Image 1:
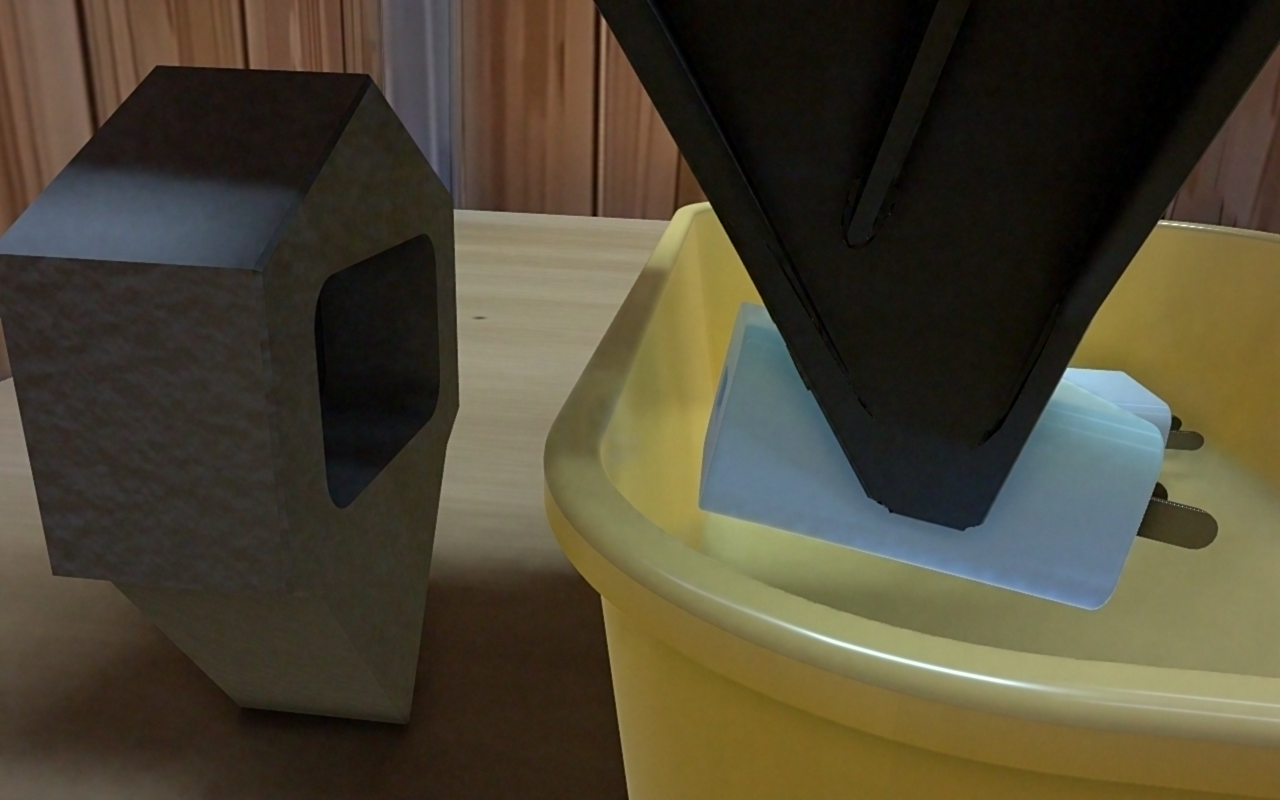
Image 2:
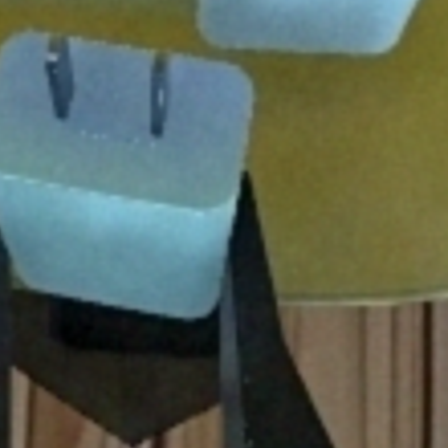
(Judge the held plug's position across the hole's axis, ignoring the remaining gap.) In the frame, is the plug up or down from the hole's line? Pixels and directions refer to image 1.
It's down from the line in the frame.
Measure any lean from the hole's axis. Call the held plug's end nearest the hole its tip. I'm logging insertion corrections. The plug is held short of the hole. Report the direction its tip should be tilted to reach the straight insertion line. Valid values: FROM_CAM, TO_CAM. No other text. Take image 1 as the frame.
FROM_CAM
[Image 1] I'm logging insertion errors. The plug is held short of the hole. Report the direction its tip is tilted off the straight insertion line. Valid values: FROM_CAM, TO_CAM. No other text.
TO_CAM
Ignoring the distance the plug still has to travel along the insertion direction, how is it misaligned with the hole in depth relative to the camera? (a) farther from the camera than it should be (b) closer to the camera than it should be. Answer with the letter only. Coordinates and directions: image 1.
a
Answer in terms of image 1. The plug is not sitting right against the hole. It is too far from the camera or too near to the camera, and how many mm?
Too far from the camera, by 1.8 mm.
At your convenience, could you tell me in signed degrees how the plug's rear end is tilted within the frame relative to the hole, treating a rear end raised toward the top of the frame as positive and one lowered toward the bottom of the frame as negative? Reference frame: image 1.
-10°
